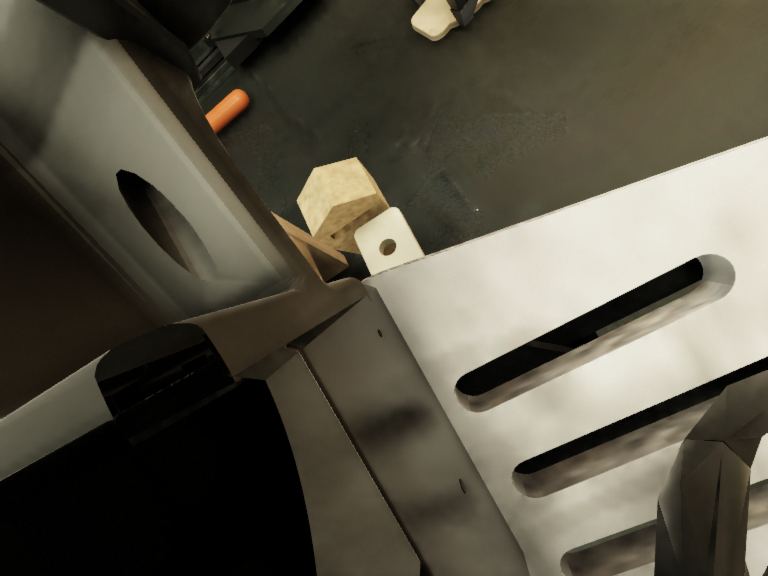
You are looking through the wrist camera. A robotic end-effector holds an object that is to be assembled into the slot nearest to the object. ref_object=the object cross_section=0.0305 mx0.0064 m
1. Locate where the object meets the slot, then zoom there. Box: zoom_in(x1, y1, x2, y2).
zoom_in(310, 110, 470, 270)
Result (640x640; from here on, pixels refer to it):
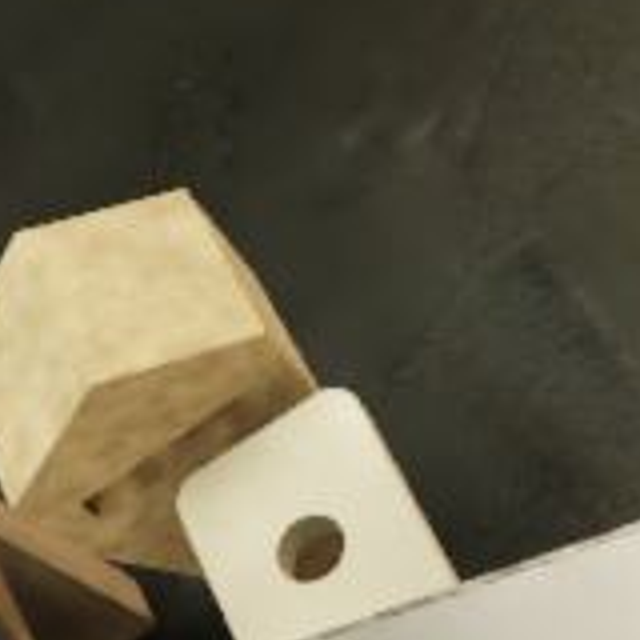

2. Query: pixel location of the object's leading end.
[261, 439]

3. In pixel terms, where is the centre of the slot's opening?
[175, 455]

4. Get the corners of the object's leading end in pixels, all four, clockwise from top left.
[173, 480], [334, 377], [349, 399], [192, 498]

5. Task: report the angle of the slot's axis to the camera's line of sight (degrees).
58°

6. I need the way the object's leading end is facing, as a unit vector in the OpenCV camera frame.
[-0.38, -0.83, 0.42]

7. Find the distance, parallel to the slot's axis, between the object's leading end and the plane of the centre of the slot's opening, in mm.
5 mm

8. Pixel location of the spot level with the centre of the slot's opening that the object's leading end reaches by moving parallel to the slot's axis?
[248, 414]

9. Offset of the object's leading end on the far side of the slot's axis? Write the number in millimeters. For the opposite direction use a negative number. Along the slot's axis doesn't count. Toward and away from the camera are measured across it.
0

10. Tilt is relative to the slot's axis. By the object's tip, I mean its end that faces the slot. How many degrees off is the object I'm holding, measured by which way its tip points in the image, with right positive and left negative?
2°

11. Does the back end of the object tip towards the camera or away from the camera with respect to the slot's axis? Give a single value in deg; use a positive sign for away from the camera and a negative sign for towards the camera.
-5

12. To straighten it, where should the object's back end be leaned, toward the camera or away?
It should be leaned away from the camera.

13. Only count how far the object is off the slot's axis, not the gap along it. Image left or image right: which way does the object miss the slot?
Image right

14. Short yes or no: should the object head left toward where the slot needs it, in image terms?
Yes

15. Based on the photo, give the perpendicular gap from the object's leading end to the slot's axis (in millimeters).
12 mm
